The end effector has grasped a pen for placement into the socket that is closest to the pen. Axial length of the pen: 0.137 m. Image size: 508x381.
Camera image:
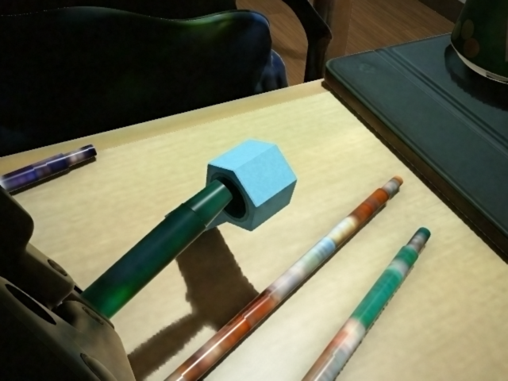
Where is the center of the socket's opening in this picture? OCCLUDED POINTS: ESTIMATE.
(229, 197)
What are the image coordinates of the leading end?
(223, 188)
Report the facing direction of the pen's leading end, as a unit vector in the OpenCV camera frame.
[0.70, -0.65, 0.29]
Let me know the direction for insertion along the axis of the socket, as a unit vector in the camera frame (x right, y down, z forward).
[0.71, -0.47, 0.53]
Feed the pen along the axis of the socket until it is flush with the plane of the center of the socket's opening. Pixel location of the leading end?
(229, 185)
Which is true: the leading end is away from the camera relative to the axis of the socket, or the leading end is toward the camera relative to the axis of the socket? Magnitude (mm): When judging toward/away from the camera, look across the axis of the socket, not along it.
Toward, 5.0 mm
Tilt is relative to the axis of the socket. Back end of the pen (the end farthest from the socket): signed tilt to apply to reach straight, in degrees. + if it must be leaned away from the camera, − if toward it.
-14°
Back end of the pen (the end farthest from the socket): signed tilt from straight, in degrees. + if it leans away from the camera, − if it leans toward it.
14°
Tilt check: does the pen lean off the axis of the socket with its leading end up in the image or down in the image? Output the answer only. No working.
Up
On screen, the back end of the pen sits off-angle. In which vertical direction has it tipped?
Down
